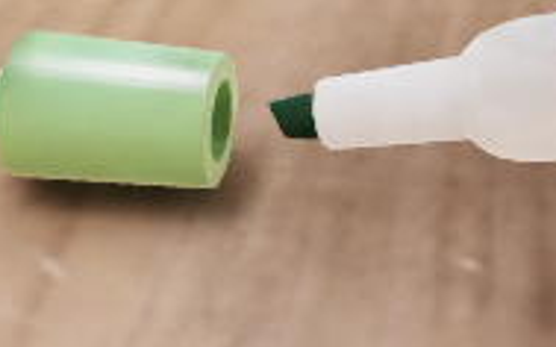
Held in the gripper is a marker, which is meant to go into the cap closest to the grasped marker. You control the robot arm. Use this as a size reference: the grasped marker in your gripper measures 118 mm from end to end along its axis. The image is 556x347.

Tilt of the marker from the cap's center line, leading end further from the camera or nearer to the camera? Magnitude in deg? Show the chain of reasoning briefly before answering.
If it were straight, the marker would be seen about 79° from end-on
It's seen about 72° from end-on
Its rear end leans 79 - 72 = 7° nearer to the camera, so its leading end points further from the camera
Final answer: Further, 7°

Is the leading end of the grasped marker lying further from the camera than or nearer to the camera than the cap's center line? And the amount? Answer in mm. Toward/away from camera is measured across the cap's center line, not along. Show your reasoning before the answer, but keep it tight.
Leading end at [267, 114], cap at [221, 120]
Gap along the axis ≈ 5.6 mm
Pushed straight in, it lands at [219, 109]
Its miss has a component of 3.2 px nearer to the camera
Scale that way ≈ 2.03 px/mm
Offset = 3.2 / 2.03 = 1.6 mm
Final answer: Nearer, 1.6 mm

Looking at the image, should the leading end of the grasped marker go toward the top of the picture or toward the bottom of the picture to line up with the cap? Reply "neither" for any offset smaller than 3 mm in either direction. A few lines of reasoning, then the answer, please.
Leading end at [267, 114], cap at [221, 120]
Gap along the axis ≈ 5.6 mm
Pushed straight in, it lands at [219, 109]
Its miss has a component of 10.5 px toward the top of the picture
Scale that way ≈ 8.73 px/mm
Offset = 10.5 / 8.73 = 1.2 mm
Final answer: neither

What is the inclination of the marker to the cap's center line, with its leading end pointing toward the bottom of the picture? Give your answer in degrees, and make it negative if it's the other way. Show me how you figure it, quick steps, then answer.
Leading end at [267, 114]
20 mm back along its center line: [438, 93]
If it were straight, that would be at [441, 130]
The difference has a component of 35.5 px toward the top of the picture
At about 8.88 px/mm, that's 35.5 / 8.88 = 4.0 mm
Its rear end leans asin(4.0 / 20) = 12° that way, so its leading end points toward the bottom of the picture
Final answer: 12

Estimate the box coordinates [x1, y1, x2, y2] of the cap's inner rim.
[210, 79, 231, 162]

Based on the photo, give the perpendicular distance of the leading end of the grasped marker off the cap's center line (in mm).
2.0 mm
